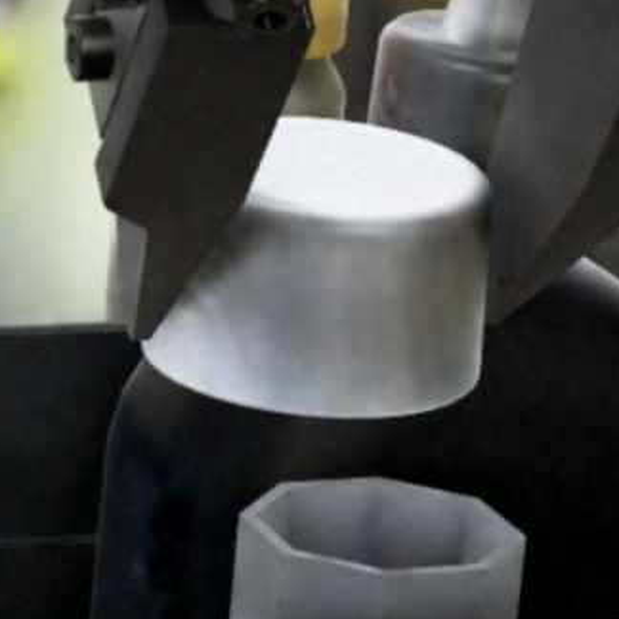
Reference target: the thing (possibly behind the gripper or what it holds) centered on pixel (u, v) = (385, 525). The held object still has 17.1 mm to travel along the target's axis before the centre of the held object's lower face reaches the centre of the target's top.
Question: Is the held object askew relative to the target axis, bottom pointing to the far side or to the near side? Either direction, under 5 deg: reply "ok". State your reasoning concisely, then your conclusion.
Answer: If it were straight, the held object would be seen about 72° from end-on
It's seen about 70° from end-on
Its upper end leans 72 - 70 = 2° to the near side, so its bottom points to the far side
=> ok
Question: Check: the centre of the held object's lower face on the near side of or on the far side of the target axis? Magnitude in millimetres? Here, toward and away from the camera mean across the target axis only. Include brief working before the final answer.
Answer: Bottom at [310, 359], target at [385, 525]
Gap along the axis ≈ 17.1 mm
Pushed straight on, it lands at [294, 529]
Its miss has a component of 12.5 px to the near side
Scale that way ≈ 3.58 px/mm
Offset = 12.5 / 3.58 = 3.5 mm
=> 3.5 mm to the near side
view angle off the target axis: 70 deg
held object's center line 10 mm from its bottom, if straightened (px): [320, 257]
